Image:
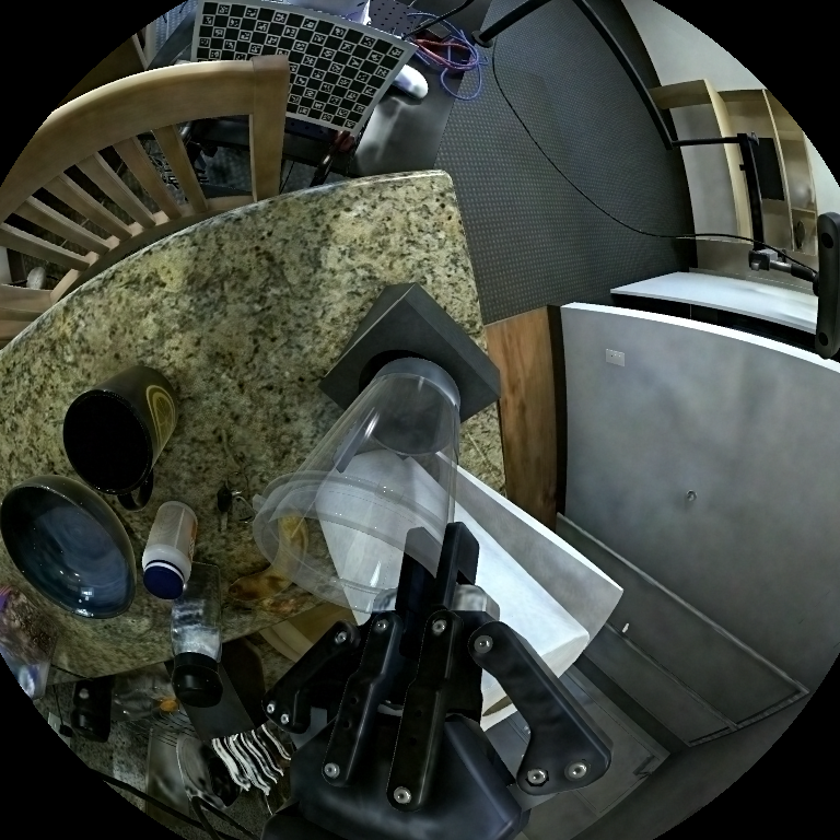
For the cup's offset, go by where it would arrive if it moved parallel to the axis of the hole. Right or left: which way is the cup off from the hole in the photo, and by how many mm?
Right, 11.2 mm
